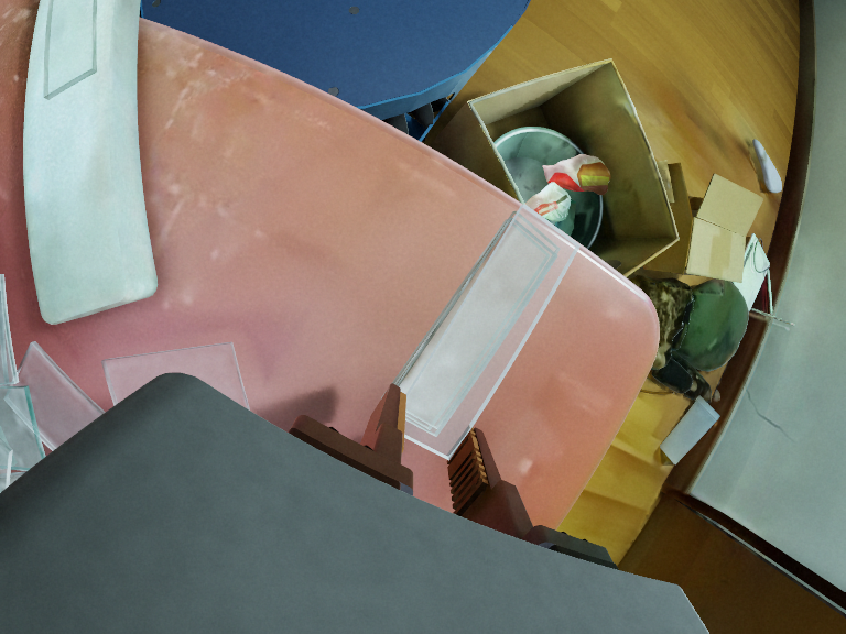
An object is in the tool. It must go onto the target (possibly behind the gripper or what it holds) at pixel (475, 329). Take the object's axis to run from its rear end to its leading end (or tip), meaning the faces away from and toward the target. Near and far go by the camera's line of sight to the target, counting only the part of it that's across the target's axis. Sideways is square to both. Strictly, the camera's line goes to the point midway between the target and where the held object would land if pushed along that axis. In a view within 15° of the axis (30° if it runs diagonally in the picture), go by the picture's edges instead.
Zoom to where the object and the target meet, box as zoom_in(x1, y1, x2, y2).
zoom_in(220, 120, 640, 540)
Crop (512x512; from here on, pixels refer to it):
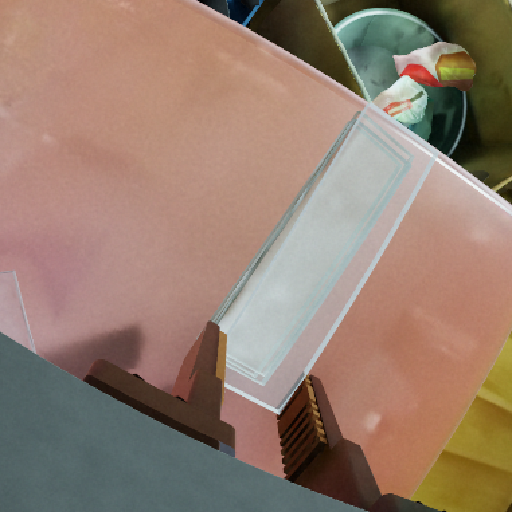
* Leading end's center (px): (324, 260)
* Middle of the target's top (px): (311, 255)
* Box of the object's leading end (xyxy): [203, 104, 433, 409]
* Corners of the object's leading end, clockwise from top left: (366, 104), (433, 153), (277, 409), (203, 371)
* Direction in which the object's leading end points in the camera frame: [-0.11, -0.09, 0.99]
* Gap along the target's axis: 11.2 mm
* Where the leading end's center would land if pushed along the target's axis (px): (311, 254)
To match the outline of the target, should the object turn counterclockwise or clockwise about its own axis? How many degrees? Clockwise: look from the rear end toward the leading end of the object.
Clockwise, 3.0°
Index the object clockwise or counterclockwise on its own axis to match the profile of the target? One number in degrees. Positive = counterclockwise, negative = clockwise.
-3.0
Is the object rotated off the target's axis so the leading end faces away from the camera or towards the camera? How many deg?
Away, 6.8°
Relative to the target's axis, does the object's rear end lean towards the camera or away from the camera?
Towards
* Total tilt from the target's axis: 6.8°
